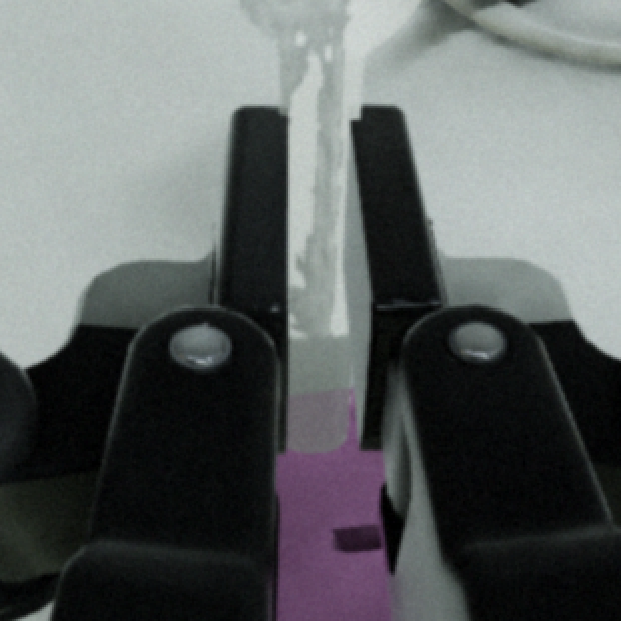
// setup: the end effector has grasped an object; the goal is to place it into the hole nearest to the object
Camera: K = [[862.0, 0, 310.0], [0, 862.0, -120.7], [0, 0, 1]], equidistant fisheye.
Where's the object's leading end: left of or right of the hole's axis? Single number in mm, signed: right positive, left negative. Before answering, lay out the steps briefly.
Leading end at (306, 448), hole at (371, 537)
Gap along the axis ≈ 34.6 mm
Pushed straight in, it lands at (344, 540)
Its miss has a component of 27.1 px left
Scale that way ≈ 5.26 px/mm
Offset = 27.1 / 5.26 = 5.2 mm
Final answer: -5.2

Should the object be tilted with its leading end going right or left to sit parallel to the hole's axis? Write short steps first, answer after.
Leading end at (306, 448)
50 mm back along its center line: (317, 230)
If it were straight, that would be at (227, 234)
The difference has a component of 86.1 px right
At about 7.72 px/mm, that's 86.1 / 7.72 = 11.2 mm
Its rear end leans asin(11.2 / 50) = 13° that way, so its leading end points left
Final answer: Right

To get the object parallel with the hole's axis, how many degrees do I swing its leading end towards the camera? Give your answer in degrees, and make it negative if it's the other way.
+4

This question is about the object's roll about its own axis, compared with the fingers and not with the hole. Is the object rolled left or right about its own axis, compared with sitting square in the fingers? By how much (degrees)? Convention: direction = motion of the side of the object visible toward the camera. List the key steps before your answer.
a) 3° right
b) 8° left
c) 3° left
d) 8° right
Across its leading end, its midline runs from (281, 445) to (332, 450)
Square in the fingers, that would run from (280, 448) to (332, 448)
So it's rolled about 8° left
Final answer: b

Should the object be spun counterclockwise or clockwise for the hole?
Counterclockwise

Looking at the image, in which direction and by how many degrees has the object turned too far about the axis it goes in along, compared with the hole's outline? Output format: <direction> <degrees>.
clockwise 7

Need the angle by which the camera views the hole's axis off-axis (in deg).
30

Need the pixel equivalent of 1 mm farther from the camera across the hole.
4.2
